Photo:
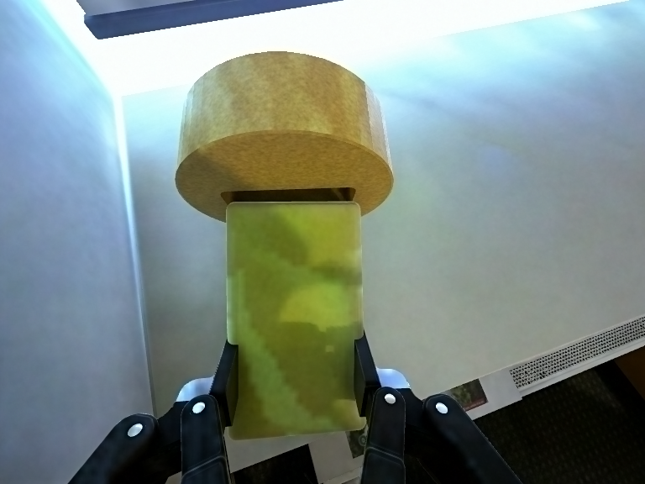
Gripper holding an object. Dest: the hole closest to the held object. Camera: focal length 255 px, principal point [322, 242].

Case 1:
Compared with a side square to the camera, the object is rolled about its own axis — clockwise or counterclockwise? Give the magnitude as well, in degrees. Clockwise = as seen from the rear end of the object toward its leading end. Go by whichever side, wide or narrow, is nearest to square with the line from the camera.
counterclockwise, 0.8 degrees
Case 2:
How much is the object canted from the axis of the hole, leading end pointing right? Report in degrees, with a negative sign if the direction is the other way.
+0.7
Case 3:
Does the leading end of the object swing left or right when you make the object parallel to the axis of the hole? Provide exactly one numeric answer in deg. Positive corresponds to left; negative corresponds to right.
+0.7
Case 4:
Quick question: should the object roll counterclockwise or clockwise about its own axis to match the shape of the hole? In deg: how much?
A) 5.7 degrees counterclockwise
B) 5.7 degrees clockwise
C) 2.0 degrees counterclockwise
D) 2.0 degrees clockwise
C
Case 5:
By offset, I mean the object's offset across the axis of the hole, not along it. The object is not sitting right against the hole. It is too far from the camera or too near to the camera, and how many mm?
Too near to the camera, by 2.1 mm.
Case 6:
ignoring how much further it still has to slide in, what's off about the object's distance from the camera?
it's too close
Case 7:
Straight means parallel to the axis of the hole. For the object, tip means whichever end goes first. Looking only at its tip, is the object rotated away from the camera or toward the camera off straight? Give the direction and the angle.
Toward the camera, 13.3°
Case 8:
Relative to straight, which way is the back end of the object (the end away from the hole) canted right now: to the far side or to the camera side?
Far side
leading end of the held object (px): [295, 204]
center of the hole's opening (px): [290, 200]
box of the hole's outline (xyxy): [217, 187, 357, 211]
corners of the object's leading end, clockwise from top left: [227, 200], [359, 199], [351, 207], [237, 208]
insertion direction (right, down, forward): [-0.06, -0.96, 0.27]
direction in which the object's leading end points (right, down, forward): [-0.02, -1.00, 0.04]
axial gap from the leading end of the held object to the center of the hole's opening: 3.4 mm
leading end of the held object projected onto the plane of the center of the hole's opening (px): [294, 198]
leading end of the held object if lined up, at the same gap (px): [290, 205]
